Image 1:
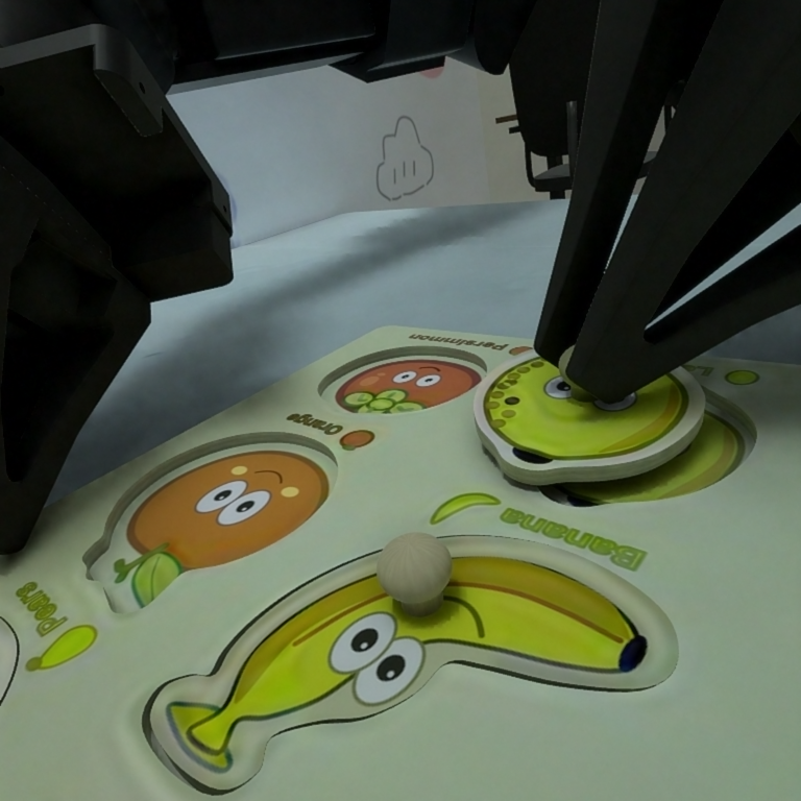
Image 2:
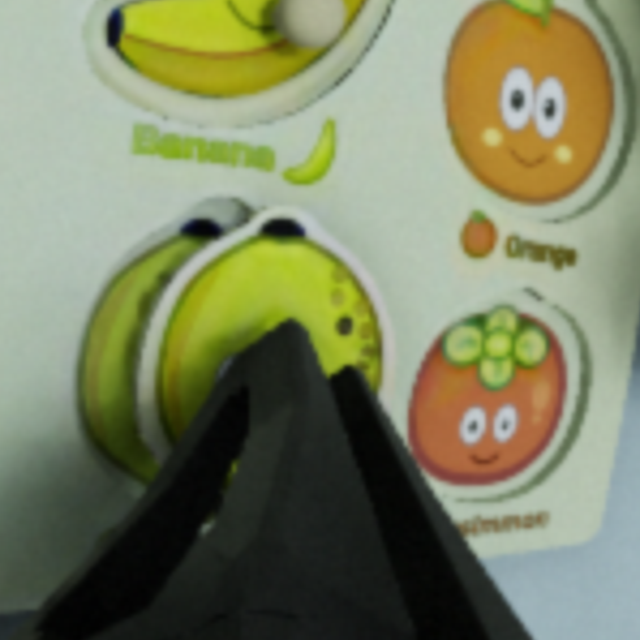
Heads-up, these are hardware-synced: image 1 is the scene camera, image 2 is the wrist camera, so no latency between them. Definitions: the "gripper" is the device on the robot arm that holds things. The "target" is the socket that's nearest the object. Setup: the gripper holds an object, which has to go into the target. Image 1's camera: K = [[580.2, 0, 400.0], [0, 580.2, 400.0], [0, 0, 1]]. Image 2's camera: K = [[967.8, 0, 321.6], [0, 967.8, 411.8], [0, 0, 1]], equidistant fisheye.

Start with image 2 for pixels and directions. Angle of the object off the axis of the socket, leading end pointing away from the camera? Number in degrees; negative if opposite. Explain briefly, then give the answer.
If it were straight, the object would be seen about 32° from end-on
It's seen about 25° from end-on
Its rear end leans 32 - 25 = 7° nearer to the camera, so its leading end points further from the camera
Answer: +7
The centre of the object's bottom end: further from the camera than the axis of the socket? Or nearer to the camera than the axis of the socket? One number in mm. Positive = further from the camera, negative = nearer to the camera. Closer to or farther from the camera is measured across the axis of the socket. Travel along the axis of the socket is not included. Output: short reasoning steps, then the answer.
Image 2: leading end at (265, 373), socket at (208, 367)
Image 1: leading end at (582, 407), socket at (623, 430)
Let g be the gap along the axis, d the offset away from image 2's camera, and s the offset downward in image 2
s ≈ -3.1 mm
In image 2 it looks 9.7 mm out along the axis: 0.48 g + 0.88 d + 0.02 s = 9.7
In image 1 it looks 5.3 mm out along the axis: 0.86 g + 0.35 d + 0.37 s = 5.3
Solving: g = 3.8 mm, d = 9.0 mm
Answer: +9.0
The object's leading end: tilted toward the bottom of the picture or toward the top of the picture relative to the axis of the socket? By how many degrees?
1° down
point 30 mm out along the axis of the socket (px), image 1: (619, 301)
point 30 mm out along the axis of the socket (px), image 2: (296, 407)
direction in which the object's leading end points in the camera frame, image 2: [-0.45, -0.19, 0.87]
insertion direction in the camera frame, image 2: [-0.54, -0.24, 0.81]
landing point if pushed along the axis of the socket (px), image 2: (255, 369)
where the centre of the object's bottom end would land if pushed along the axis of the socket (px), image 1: (583, 422)
